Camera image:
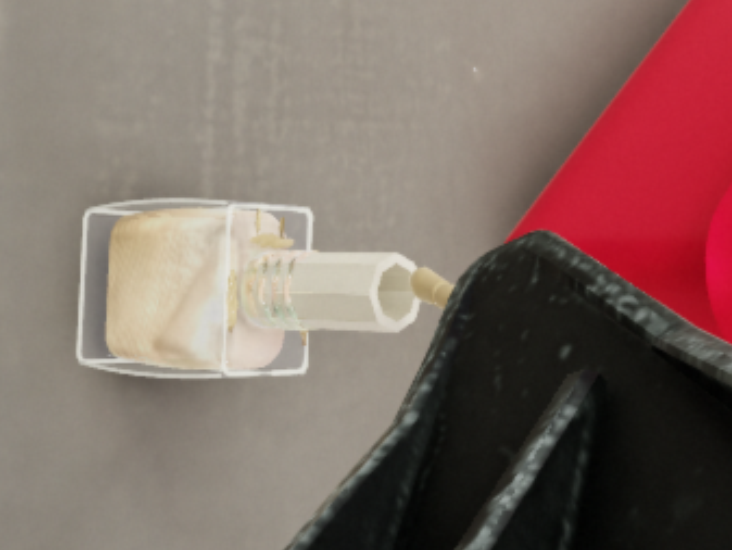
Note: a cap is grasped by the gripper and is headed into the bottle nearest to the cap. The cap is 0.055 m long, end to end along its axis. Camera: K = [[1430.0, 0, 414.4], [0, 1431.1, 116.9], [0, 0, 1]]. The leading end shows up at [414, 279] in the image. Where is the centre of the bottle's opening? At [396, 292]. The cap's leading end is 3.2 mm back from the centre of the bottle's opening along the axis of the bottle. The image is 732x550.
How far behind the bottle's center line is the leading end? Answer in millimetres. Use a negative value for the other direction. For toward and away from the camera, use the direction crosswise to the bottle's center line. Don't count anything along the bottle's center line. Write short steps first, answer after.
Leading end at [414, 279], bottle at [396, 292]
Gap along the axis ≈ 3.2 mm
Pushed straight in, it lands at [397, 278]
Its miss has a component of 0.7 px away from the viewer
Scale that way ≈ 4.72 px/mm
Offset = 0.7 / 4.72 = 0.1 mm
Answer: 0.1
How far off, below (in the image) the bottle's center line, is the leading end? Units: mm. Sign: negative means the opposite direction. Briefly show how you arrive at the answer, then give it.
Leading end at [414, 279], bottle at [396, 292]
Gap along the axis ≈ 3.2 mm
Pushed straight in, it lands at [397, 278]
Its miss has a component of 13.8 px toward the top of the picture
Scale that way ≈ 7.07 px/mm
Offset = 13.8 / 7.07 = 2.0 mm
Answer: -2.0
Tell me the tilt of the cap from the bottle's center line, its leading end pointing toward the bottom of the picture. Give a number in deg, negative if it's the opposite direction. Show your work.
Leading end at [414, 279]
10 mm back along its center line: [444, 295]
If it were straight, that would be at [469, 279]
The difference has a component of 16.1 px toward the bottom of the picture
At about 7.43 px/mm, that's 16.1 / 7.43 = 2.2 mm
Its back end leans asin(2.2 / 10) = 13° that way, so its leading end points toward the top of the picture
Answer: -13
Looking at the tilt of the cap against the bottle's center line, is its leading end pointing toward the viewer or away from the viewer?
away
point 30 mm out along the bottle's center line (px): [569, 296]
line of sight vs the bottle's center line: 48 deg
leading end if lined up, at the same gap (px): [413, 293]
